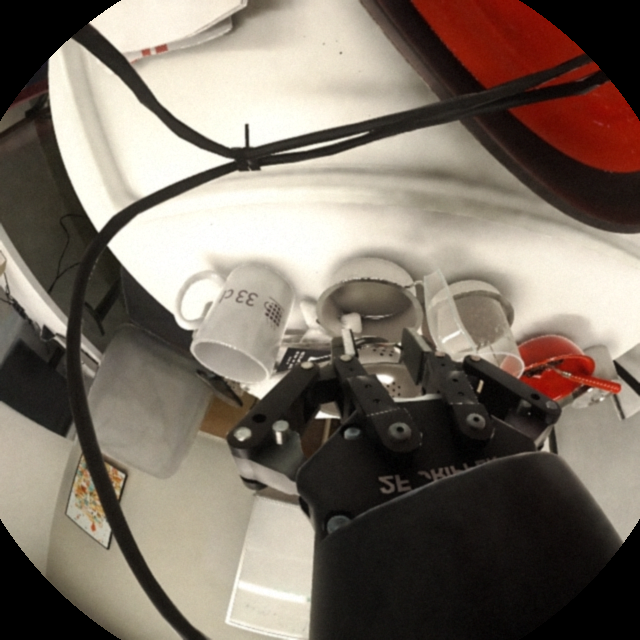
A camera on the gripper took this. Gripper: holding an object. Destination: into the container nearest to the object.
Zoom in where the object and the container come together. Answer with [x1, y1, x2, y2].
[280, 210, 470, 400]
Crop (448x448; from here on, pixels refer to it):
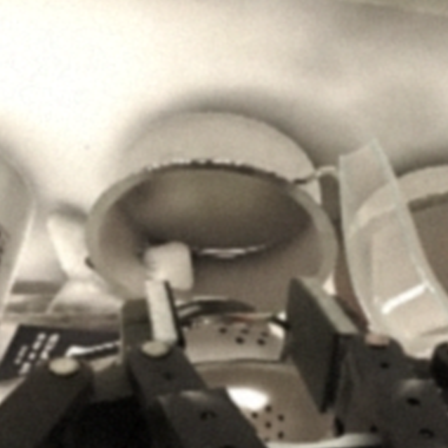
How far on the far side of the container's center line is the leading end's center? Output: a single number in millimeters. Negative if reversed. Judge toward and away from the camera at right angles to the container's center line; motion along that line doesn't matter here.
12.9
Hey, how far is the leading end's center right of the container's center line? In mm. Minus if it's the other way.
-1.0
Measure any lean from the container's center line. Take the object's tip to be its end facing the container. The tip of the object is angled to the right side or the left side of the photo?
It is angled to the left side.
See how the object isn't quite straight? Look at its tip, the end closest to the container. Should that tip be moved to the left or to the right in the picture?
Right
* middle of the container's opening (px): (209, 255)
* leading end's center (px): (198, 343)
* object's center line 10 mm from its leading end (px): (200, 365)
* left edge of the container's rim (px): (96, 244)
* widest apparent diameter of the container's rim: 228 px
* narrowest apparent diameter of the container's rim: 147 px
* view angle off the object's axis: 56°
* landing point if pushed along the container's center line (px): (205, 274)
